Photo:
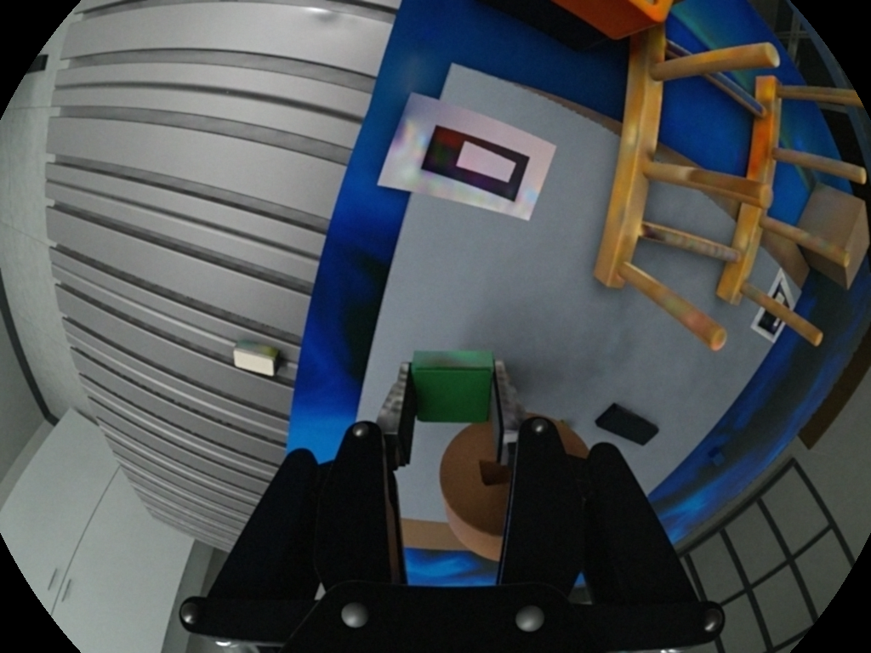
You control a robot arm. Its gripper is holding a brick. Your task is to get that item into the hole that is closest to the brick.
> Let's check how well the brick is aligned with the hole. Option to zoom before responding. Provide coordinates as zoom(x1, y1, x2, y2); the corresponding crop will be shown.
zoom(300, 240, 610, 550)
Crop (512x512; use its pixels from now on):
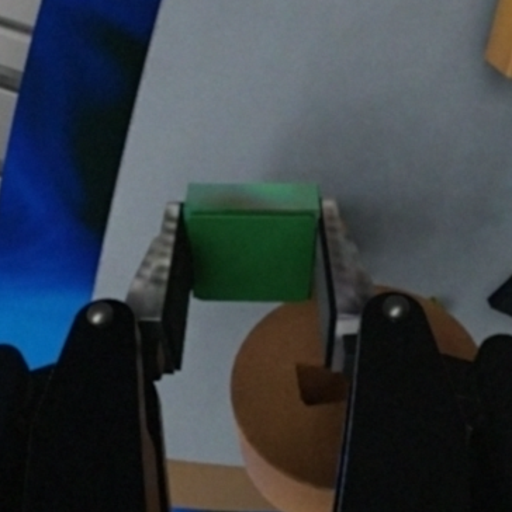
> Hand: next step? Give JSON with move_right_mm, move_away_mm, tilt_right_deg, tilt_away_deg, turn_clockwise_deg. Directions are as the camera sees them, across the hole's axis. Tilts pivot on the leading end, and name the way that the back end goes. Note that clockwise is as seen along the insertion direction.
{"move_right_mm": 29.9, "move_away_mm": -12.9, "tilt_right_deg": -4, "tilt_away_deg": 0, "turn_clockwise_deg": -6}
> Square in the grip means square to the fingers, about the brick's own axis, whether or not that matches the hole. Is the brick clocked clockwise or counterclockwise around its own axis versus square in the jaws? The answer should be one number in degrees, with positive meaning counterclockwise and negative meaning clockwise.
-1
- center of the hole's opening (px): (360, 375)
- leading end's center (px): (252, 289)
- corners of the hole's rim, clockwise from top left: (294, 362), (414, 344), (428, 386), (301, 406)
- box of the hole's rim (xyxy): [294, 344, 428, 406]
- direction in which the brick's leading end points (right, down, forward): [0.03, 0.85, 0.53]
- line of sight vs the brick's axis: 42 degrees
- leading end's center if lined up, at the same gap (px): (367, 323)
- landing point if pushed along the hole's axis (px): (257, 341)
